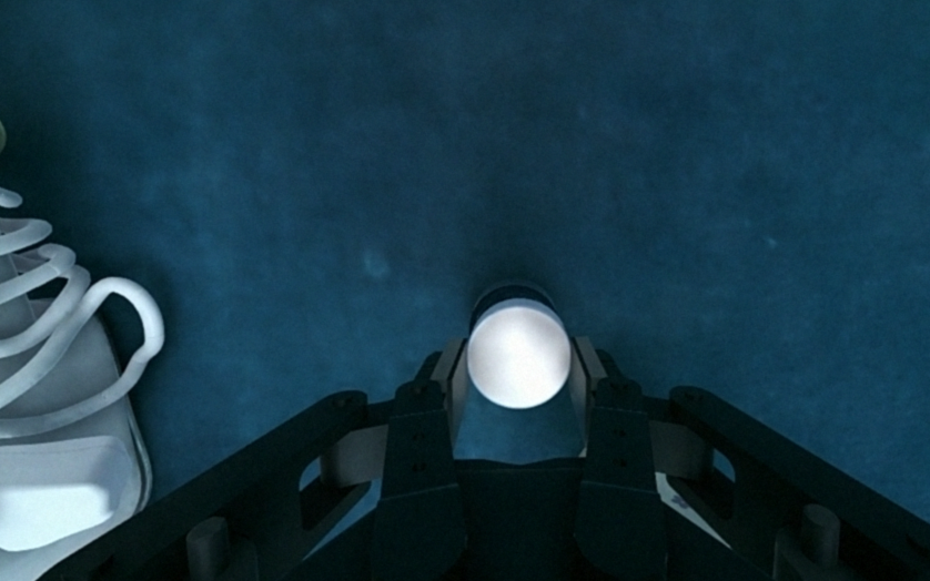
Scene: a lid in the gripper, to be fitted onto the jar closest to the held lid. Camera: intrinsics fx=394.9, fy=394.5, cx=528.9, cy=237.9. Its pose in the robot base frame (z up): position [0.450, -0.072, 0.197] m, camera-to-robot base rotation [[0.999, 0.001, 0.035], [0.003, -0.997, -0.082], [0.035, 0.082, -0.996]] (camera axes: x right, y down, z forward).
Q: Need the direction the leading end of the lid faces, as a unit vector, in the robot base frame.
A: [0.01, -0.01, -1.00]
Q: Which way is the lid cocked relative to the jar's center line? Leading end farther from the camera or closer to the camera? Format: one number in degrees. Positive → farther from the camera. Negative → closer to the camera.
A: 0
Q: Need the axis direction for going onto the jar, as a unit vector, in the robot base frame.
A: [0.00, 0.00, -1.00]
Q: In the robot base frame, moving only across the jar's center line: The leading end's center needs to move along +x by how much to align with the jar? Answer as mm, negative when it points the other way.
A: -1.9
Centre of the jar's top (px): (514, 338)
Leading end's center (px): (519, 346)
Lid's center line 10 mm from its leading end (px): (519, 355)
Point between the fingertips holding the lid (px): (519, 367)
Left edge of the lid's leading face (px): (469, 347)
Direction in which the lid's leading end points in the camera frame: [-0.02, -0.08, 1.00]
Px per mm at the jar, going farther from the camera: 2.3
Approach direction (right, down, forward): [-0.04, -0.08, 1.00]
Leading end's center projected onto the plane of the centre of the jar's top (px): (519, 339)
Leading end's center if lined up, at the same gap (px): (514, 345)
